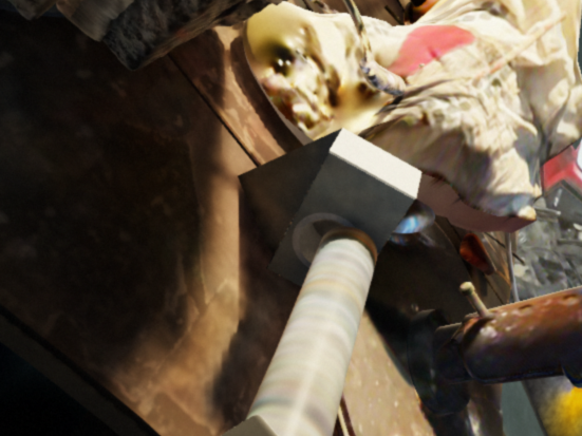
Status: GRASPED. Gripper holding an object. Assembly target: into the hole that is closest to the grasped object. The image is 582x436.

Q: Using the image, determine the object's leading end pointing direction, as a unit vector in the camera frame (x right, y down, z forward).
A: [0.20, -0.48, 0.86]
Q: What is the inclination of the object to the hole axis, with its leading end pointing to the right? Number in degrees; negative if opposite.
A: -1
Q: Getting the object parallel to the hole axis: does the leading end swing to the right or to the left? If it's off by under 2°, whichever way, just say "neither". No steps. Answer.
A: neither
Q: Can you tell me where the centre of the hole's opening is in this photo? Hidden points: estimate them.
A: (327, 244)
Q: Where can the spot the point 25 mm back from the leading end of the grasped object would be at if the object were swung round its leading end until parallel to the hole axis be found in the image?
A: (337, 280)
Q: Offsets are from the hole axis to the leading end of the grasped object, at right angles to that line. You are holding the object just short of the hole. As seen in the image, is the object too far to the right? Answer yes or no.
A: Yes
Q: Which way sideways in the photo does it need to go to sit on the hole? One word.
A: left
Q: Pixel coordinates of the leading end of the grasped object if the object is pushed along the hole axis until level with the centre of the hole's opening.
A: (349, 249)
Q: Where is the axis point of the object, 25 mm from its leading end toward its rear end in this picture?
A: (338, 280)
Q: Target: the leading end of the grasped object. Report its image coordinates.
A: (348, 251)
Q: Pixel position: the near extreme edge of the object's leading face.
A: (358, 227)
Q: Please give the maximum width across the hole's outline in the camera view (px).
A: 60
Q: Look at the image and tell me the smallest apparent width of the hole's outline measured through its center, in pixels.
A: 49
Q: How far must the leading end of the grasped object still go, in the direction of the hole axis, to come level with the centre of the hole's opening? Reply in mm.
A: 1.3 mm
